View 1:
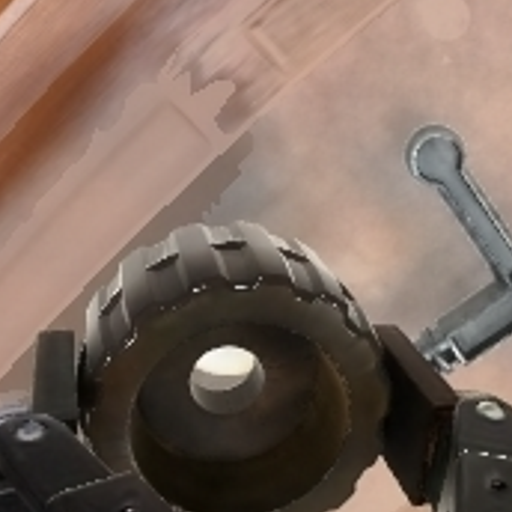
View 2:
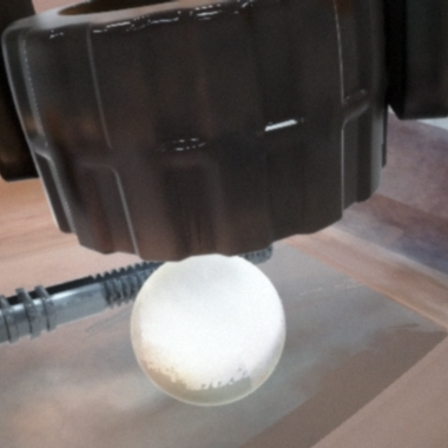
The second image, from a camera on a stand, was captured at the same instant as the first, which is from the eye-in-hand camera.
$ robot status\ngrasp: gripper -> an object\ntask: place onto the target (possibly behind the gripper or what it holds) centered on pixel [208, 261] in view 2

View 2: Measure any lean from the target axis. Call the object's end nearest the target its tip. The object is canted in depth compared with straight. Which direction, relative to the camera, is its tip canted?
Away from the camera
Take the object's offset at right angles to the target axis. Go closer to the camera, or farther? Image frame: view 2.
Farther.
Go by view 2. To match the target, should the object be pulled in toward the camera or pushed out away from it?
Pushed out
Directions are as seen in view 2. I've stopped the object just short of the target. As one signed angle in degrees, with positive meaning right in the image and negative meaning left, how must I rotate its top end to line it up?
9°
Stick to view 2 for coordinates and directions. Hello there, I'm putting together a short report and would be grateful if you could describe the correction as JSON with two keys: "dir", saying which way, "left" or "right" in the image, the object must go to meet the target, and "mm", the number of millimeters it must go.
{"dir": "left", "mm": 0.8}
